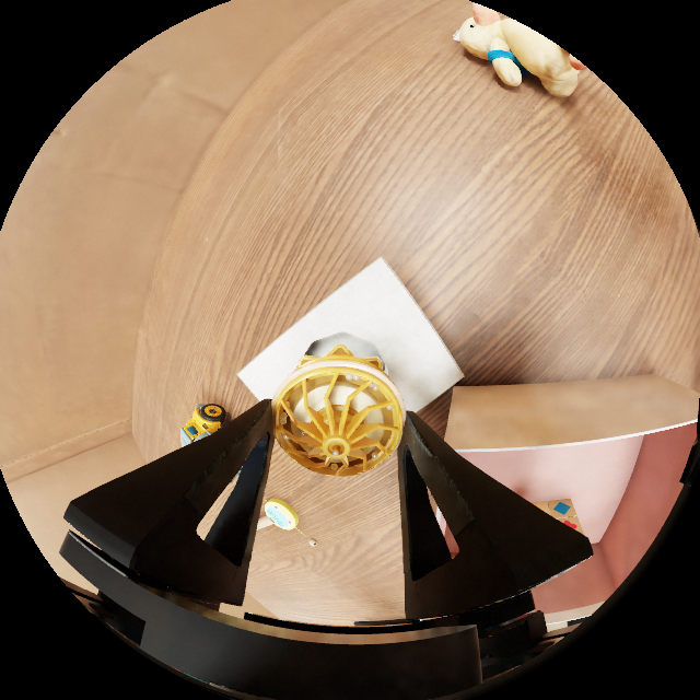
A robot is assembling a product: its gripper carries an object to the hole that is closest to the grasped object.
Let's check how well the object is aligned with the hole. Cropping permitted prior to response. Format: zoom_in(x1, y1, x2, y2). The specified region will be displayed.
zoom_in(210, 310, 390, 490)
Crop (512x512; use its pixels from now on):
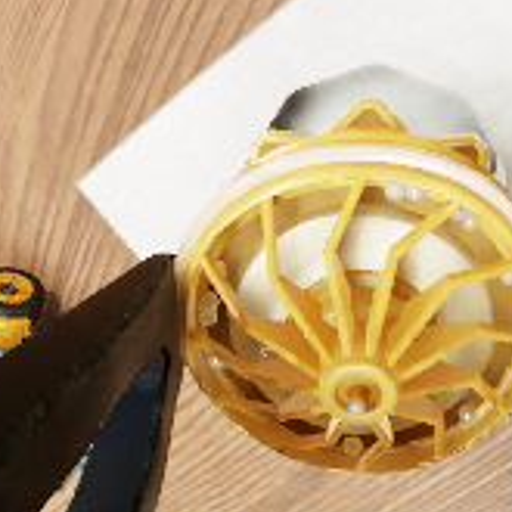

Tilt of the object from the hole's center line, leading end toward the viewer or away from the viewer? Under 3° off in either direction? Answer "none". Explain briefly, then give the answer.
If it were straight, the object would be seen about 23° from end-on
It's seen about 27° from end-on
Its back end leans 27 - 23 = 4° away from the viewer, so its leading end points toward the viewer
Answer: toward

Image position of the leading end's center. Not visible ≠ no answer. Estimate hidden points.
(367, 253)

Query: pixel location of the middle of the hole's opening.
(374, 194)

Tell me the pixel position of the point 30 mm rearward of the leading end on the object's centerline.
(356, 364)

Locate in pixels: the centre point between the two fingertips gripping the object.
(364, 311)

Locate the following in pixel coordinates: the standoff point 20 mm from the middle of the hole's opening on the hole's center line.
(371, 232)

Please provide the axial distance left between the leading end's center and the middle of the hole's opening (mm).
28.6 mm

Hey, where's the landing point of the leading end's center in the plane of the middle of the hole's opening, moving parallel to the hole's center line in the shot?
(372, 195)
